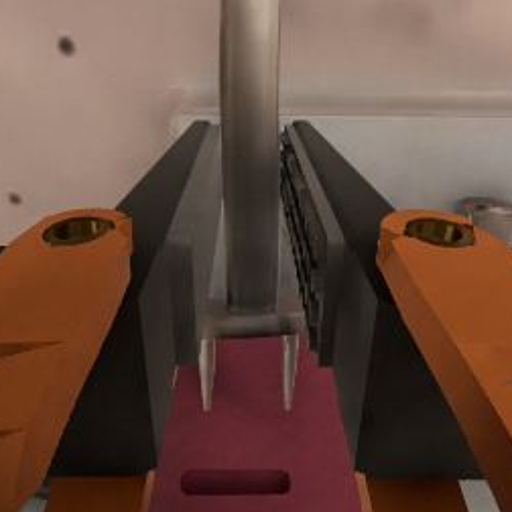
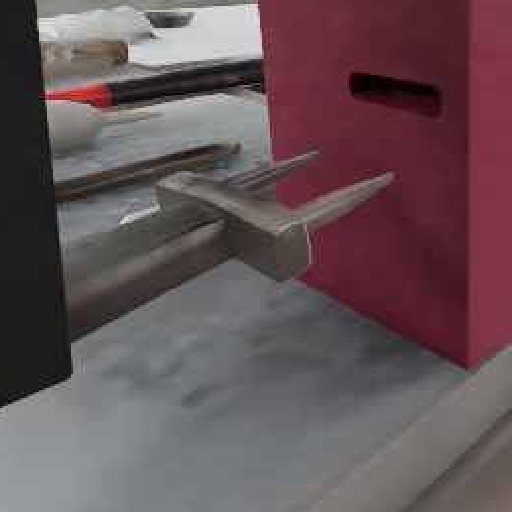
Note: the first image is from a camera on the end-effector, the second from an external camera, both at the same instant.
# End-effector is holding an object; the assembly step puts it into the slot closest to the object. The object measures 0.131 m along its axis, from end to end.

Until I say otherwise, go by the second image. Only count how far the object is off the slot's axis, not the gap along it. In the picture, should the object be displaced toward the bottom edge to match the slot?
No
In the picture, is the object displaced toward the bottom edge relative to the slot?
Yes
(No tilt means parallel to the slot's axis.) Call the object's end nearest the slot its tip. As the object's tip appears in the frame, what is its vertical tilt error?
Tip tilted up
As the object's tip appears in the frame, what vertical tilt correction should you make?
Tip tilted down
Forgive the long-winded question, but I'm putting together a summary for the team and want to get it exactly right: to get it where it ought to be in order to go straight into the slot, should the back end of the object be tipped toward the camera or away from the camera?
Toward
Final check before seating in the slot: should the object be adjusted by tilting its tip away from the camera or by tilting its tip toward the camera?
It should be adjusted by tilting its tip 2° away from the camera.
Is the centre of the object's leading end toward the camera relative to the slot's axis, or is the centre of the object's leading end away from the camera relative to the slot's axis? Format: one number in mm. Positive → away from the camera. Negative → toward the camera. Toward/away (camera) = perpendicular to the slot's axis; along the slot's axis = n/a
8.6
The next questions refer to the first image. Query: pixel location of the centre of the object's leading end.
(247, 409)
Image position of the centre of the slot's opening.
(235, 482)
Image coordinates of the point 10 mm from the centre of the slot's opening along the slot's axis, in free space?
(235, 454)
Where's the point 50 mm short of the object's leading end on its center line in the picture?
(246, 251)
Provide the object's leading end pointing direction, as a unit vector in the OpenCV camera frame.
[0.00, 0.98, 0.19]
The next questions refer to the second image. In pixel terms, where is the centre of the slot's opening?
(392, 92)
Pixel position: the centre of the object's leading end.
(353, 164)
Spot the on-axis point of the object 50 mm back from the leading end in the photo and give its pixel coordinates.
(128, 273)
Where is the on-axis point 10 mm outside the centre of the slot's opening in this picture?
(358, 100)
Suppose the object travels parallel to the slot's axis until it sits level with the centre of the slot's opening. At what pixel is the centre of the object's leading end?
(385, 153)
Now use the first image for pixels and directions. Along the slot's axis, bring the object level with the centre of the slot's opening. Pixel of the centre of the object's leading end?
(246, 433)
